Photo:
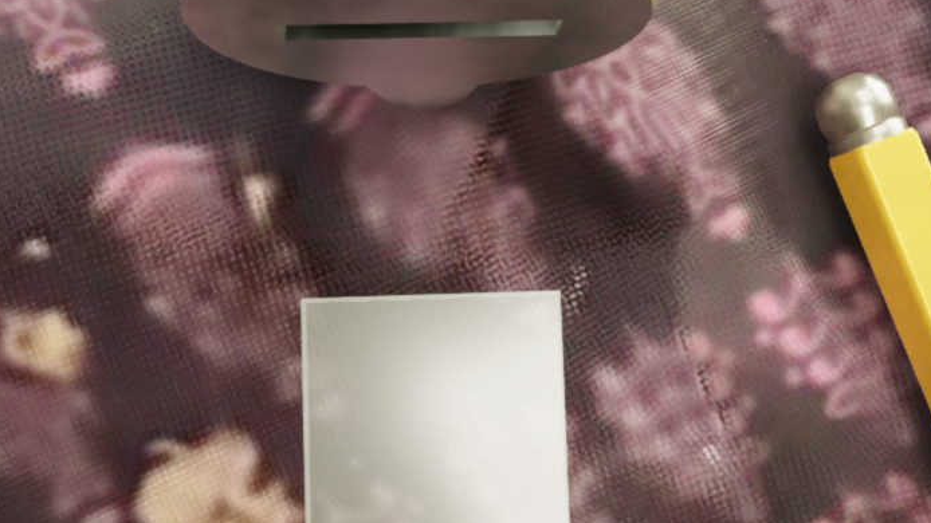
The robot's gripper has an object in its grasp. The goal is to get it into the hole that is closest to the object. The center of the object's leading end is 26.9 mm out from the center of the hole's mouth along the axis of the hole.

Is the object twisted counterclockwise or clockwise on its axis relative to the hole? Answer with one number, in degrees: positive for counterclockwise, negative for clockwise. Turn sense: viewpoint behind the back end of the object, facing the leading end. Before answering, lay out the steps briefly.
Across its leading end, its midline runs from [303, 298] to [559, 290]
Matched to the hole, that would run from [302, 298] to [558, 290]
So it's rolled about 2° counterclockwise
So: 2

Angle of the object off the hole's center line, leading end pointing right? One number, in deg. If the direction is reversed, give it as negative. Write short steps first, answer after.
Leading end at [430, 294]
20 mm back along its center line: [436, 489]
If it were straight, that would be at [434, 489]
The difference has a component of 1.9 px right
At about 9.74 px/mm, that's 1.9 / 9.74 = 0.2 mm
Its back end leans asin(0.2 / 20) = 1° that way, so its leading end points left
So: -1

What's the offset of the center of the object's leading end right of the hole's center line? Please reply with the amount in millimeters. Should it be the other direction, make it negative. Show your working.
Leading end at [430, 294], hole at [420, 30]
Gap along the axis ≈ 26.9 mm
Pushed straight in, it lands at [425, 41]
Its miss has a component of 4.5 px right
Scale that way ≈ 9.59 px/mm
Offset = 4.5 / 9.59 = 0.5 mm
So: 0.5

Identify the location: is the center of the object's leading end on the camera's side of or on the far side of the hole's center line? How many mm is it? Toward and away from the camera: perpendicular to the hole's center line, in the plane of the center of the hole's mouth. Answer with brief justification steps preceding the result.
Leading end at [430, 294], hole at [420, 30]
Gap along the axis ≈ 26.9 mm
Pushed straight in, it lands at [425, 41]
Its miss has a component of 10.9 px away from the camera
Scale that way ≈ 3.01 px/mm
Offset = 10.9 / 3.01 = 3.6 mm
So: 3.6 mm to the far side

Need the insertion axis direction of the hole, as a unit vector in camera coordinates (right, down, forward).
[-0.02, -1.00, 0.07]

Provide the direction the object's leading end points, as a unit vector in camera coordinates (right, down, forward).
[-0.03, -1.00, 0.06]
